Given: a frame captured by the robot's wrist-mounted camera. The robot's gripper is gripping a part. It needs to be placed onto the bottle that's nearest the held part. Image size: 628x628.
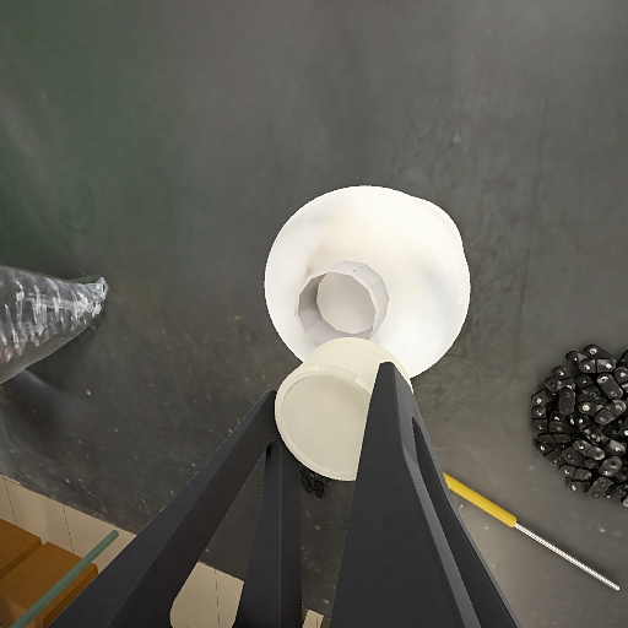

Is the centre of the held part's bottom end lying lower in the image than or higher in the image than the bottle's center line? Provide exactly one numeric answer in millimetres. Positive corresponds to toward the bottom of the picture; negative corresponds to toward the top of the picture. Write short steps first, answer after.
Leading end at (354, 390), bottle at (335, 312)
Gap along the axis ≈ 7.9 mm
Pushed straight on, it lands at (360, 381)
Its miss has a component of 65.3 px toward the bottom of the picture
Scale that way ≈ 2.55 px/mm
Offset = 65.3 / 2.55 = 25.6 mm
Answer: +25.6
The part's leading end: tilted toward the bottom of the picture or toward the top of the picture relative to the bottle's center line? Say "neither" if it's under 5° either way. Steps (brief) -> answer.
Leading end at (354, 390)
20 mm back along its center line: (335, 417)
If it were straight, that would be at (338, 421)
The difference has a component of 2.8 px toward the top of the picture
At about 2.92 px/mm, that's 2.8 / 2.92 = 1.0 mm
Its tail end leans asin(1.0 / 20) = 3° that way, so its leading end points toward the bottom of the picture
Answer: neither
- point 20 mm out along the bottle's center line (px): (316, 328)
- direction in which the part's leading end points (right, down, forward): [0.40, -0.21, 0.89]
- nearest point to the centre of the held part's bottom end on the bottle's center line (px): (328, 318)
